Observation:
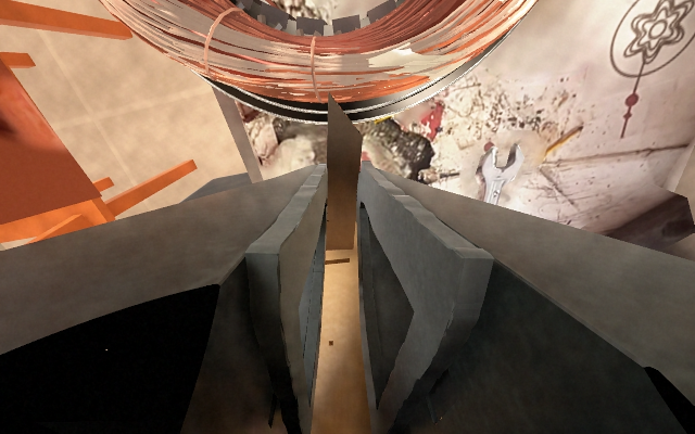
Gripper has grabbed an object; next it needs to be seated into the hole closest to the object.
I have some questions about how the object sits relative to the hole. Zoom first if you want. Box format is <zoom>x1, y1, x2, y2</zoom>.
<zoom>250, 130, 400, 280</zoom>
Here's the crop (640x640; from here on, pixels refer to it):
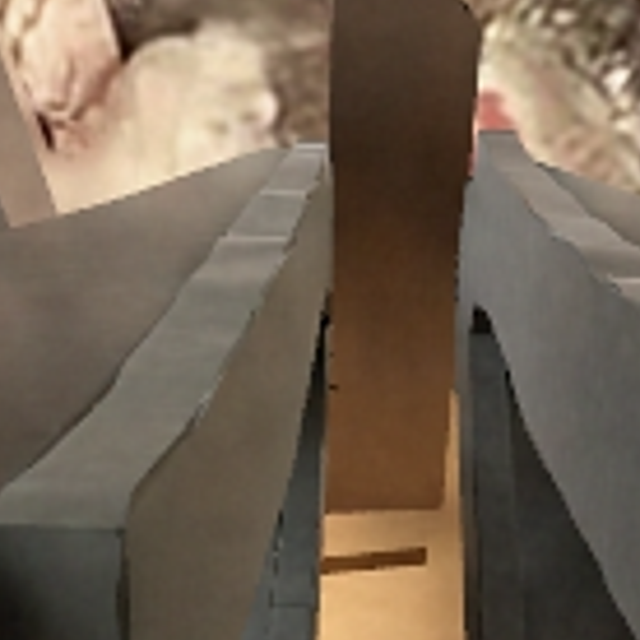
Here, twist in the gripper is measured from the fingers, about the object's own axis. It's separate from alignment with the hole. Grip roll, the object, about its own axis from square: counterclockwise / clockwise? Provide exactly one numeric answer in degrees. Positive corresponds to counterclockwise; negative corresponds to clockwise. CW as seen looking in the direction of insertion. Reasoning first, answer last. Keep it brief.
Across its leading end, its midline runs from (319, 510) to (442, 505)
Square in the fingers, that would run from (319, 507) to (442, 508)
So it's rolled about 3° counterclockwise
So: 3
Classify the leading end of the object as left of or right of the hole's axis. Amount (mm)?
Right, 3.5 mm
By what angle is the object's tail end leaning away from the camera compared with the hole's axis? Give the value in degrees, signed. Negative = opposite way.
-7
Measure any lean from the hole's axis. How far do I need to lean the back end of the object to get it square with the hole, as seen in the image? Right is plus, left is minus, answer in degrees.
-10°
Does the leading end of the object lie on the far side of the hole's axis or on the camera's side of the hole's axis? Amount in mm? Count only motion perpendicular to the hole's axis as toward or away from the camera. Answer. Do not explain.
Far side, 2.5 mm
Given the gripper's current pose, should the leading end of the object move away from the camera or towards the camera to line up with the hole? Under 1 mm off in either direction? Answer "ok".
Towards
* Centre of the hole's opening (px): (361, 562)
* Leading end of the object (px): (381, 507)
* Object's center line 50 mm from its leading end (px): (392, 69)
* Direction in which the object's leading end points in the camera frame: [-0.04, 0.66, 0.75]
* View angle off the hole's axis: 37°
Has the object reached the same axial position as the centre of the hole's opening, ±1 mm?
No
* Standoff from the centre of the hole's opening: 4.0 mm
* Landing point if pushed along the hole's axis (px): (388, 532)
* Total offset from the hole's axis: 4.3 mm
